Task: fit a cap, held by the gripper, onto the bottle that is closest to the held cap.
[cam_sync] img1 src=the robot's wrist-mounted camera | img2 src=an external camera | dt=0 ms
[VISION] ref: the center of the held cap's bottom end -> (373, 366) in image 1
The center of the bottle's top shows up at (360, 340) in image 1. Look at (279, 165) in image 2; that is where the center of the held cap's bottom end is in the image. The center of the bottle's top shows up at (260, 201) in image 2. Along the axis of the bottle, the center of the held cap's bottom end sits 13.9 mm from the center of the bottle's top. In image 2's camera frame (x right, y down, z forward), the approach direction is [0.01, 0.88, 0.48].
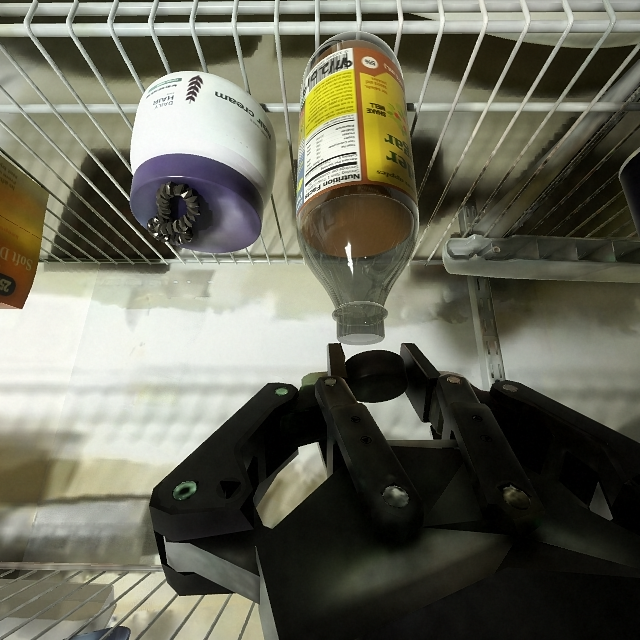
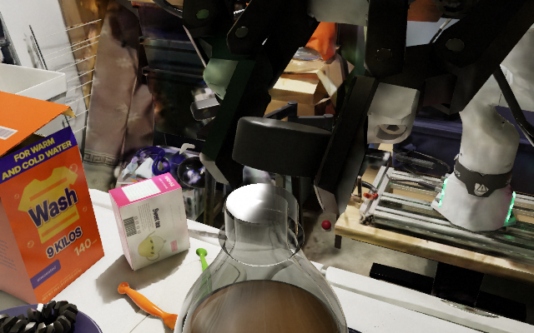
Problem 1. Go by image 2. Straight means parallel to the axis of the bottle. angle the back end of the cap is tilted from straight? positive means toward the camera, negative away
-18°
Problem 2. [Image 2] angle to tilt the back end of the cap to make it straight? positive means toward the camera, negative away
+18°
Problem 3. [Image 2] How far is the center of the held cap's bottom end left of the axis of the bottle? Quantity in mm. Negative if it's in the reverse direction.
-6.1
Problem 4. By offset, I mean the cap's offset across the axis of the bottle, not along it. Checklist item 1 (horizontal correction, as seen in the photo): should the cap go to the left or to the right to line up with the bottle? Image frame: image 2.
Left
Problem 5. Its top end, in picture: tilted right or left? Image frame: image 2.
right
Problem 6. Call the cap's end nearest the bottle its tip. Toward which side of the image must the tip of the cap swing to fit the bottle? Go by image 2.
Right
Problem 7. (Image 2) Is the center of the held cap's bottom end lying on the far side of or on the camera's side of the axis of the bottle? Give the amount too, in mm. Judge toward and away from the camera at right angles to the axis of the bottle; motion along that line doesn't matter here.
0.7 mm to the camera's side
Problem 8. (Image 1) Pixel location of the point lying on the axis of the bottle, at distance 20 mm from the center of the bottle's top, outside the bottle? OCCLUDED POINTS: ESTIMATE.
(361, 379)
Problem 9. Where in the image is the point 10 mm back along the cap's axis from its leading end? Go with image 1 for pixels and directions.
(375, 384)
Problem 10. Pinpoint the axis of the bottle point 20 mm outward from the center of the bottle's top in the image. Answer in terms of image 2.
(260, 146)
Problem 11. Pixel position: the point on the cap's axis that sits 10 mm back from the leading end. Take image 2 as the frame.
(285, 133)
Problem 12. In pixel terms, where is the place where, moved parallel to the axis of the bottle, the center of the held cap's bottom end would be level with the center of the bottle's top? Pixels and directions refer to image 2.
(279, 202)
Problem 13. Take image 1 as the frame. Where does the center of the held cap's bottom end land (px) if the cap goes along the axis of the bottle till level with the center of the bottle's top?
(372, 339)
